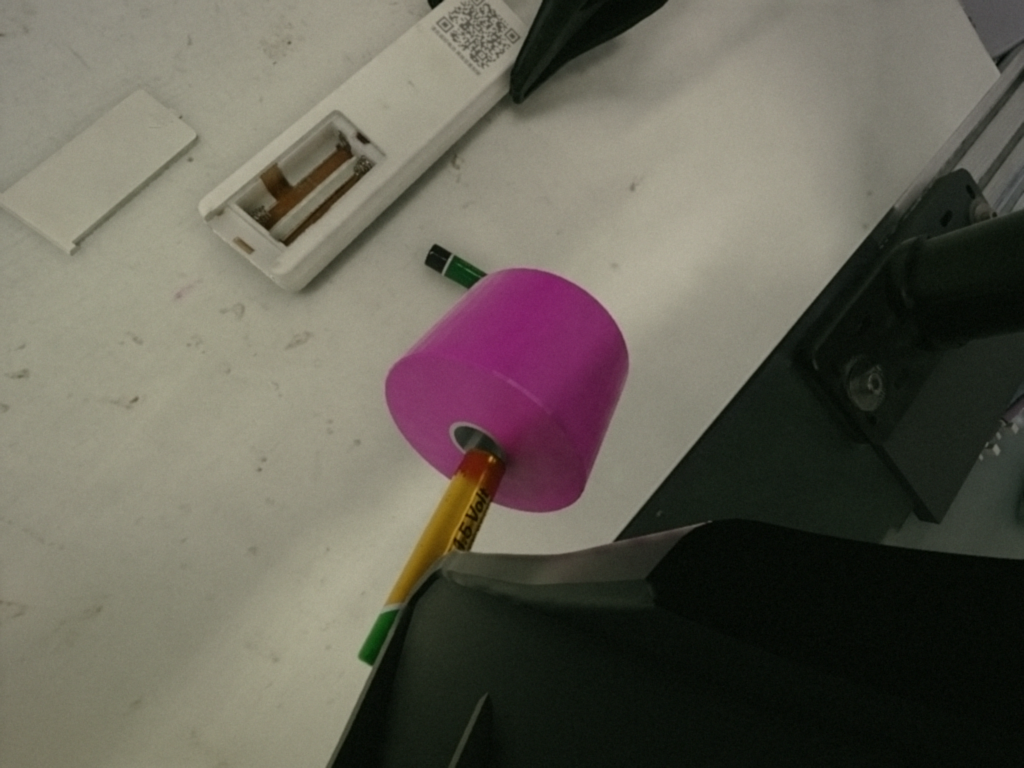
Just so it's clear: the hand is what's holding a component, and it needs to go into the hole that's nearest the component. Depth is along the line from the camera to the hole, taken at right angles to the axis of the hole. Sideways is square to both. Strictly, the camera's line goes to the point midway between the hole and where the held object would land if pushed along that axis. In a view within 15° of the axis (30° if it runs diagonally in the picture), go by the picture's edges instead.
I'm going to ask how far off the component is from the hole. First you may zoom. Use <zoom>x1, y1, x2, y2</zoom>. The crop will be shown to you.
<zoom>400, 340, 610, 550</zoom>
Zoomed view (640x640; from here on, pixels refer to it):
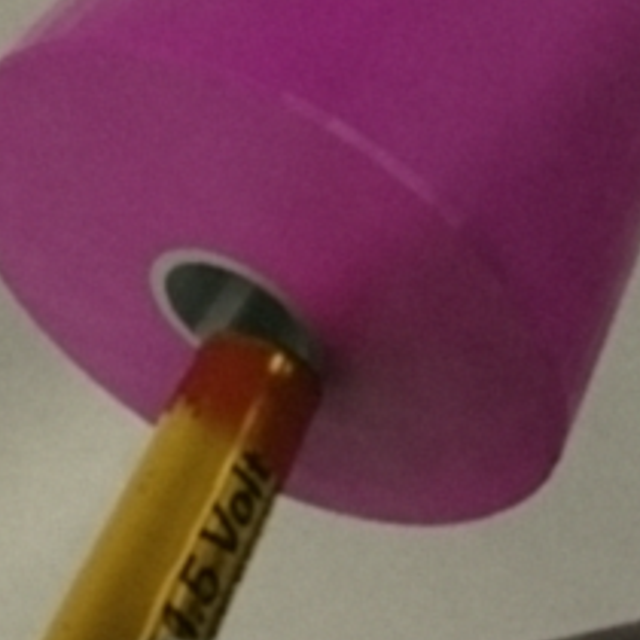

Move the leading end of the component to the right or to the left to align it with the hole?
left

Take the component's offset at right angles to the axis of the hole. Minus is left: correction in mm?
-4 mm

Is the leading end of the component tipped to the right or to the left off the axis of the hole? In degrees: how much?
5° left

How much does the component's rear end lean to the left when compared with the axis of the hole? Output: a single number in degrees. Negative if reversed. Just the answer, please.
-5

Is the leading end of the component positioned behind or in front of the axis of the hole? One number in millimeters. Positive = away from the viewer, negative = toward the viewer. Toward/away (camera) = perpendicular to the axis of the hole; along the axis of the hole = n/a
2

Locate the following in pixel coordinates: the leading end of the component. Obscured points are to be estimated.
(263, 367)

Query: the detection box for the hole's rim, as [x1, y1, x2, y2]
[164, 261, 307, 373]

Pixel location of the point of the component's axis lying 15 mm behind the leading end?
(176, 545)

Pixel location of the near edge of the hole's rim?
(255, 282)

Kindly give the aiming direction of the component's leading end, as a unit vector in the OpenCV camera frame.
[0.35, -0.68, 0.64]

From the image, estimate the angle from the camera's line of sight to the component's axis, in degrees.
62

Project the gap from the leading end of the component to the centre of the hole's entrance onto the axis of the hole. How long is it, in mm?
1 mm

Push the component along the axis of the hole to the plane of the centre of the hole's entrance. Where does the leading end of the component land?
(271, 355)
